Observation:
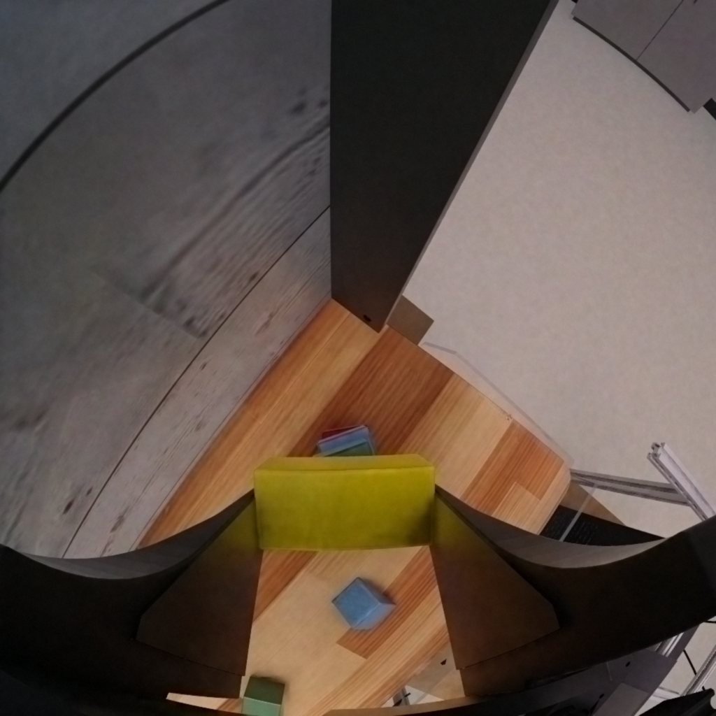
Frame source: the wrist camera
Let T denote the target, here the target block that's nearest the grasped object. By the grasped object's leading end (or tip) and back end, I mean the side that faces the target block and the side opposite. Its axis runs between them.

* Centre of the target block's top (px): (349, 480)
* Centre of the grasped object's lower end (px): (344, 491)
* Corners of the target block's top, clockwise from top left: (308, 462), (368, 441), (389, 498), (330, 519)
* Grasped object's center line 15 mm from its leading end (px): (344, 501)
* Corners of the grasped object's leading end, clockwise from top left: (269, 456), (418, 453), (418, 520), (272, 523)
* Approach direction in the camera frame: [-0.06, 0.16, 0.98]
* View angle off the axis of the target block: 10 degrees
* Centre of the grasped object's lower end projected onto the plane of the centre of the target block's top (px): (343, 481)

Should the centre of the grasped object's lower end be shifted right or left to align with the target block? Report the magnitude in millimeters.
3 mm right

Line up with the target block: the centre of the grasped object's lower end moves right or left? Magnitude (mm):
3 mm right

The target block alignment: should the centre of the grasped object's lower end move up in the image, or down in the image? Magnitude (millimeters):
0 mm

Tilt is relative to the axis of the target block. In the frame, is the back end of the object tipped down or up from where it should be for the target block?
down

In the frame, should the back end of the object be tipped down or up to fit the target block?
up

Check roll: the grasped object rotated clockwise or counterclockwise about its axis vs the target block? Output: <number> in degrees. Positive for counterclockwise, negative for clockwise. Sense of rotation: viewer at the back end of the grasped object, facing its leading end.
-19

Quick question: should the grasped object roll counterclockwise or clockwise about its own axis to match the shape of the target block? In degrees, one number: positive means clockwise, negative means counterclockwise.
-19
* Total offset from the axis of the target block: 3 mm
